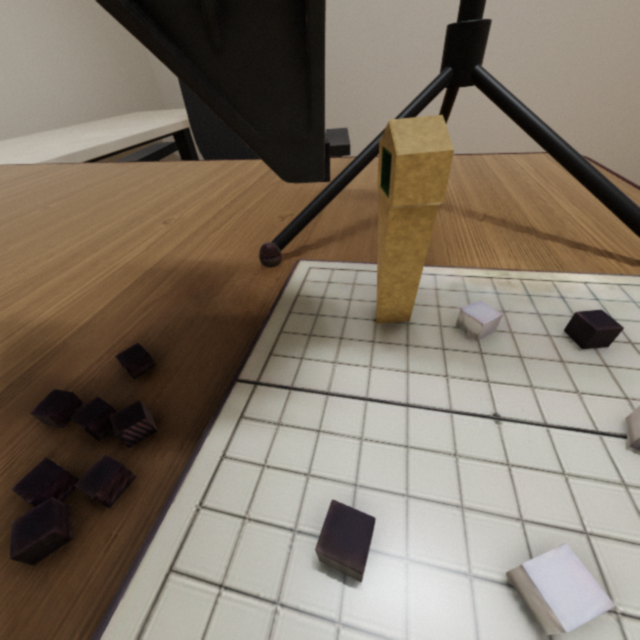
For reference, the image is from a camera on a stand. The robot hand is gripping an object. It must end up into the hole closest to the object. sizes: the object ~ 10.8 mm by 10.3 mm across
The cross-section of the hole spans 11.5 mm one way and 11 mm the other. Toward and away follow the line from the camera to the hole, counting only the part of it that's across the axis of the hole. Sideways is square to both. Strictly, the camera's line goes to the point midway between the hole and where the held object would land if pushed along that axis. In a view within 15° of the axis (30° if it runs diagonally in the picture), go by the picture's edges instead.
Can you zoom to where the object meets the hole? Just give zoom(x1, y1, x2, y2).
zoom(290, 70, 430, 210)
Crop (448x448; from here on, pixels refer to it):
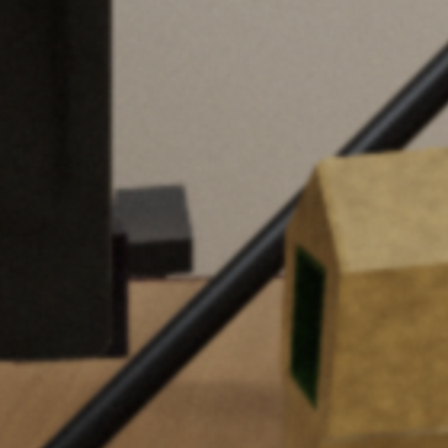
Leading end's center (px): [125, 285]
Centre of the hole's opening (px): [306, 326]
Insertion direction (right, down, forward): [1.00, -0.09, -0.01]
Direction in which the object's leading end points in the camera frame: [1.00, -0.06, 0.01]
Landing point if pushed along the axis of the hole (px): [306, 268]
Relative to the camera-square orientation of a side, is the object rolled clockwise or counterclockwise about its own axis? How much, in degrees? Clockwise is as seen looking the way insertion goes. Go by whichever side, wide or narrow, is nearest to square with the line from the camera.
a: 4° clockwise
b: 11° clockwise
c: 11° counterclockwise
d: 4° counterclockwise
b
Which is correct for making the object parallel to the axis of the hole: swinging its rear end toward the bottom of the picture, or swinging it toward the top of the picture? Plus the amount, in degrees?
2° down
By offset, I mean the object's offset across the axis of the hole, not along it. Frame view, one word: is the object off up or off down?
up
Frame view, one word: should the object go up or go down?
down
